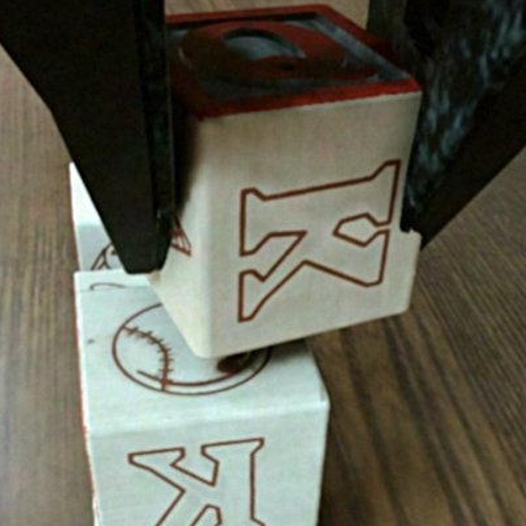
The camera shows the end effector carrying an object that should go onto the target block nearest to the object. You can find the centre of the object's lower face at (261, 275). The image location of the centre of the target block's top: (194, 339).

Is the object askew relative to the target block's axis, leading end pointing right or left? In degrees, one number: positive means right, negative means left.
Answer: -1

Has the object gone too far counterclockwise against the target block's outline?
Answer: Yes

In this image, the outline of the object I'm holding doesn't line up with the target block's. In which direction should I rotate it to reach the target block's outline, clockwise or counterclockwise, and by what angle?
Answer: Clockwise, 13°.

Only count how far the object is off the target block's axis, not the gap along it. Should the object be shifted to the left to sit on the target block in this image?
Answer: Yes

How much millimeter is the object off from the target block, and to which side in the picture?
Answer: 9.0 mm to the right

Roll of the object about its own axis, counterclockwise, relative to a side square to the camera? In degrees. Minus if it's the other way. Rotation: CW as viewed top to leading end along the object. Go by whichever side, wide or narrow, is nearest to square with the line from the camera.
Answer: 26

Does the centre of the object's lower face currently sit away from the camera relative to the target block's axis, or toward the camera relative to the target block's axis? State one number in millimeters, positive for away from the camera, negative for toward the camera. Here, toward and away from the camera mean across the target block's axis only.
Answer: 6.6

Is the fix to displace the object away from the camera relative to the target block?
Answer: No

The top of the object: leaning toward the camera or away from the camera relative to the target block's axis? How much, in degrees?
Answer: away, 1°

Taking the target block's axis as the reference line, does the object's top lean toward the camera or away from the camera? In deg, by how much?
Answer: away, 1°
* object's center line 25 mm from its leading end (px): (269, 92)
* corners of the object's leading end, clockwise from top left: (120, 241), (309, 207), (412, 312), (199, 365)
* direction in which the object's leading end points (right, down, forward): [-0.08, 0.75, 0.66]
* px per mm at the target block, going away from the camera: 4.6
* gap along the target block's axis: 5.8 mm
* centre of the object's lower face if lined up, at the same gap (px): (193, 303)
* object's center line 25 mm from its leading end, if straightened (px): (267, 92)
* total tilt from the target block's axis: 1°
